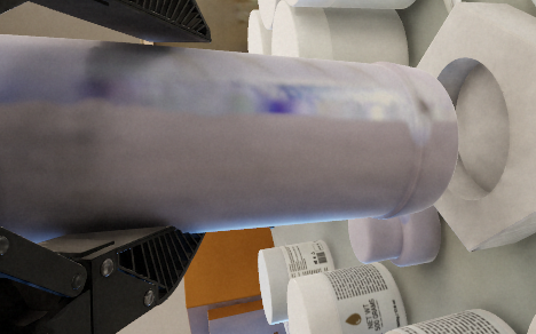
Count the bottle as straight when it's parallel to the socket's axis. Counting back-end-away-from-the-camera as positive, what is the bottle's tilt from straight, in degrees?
-9 degrees
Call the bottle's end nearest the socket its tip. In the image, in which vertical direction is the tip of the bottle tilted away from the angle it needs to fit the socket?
Down
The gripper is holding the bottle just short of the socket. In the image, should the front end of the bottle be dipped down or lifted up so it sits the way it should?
up
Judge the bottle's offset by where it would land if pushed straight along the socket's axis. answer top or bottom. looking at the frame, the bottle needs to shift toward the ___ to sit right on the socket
top
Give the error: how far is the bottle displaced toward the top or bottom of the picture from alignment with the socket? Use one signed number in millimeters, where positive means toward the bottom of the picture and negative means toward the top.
+3.5 mm
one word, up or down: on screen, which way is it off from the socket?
down
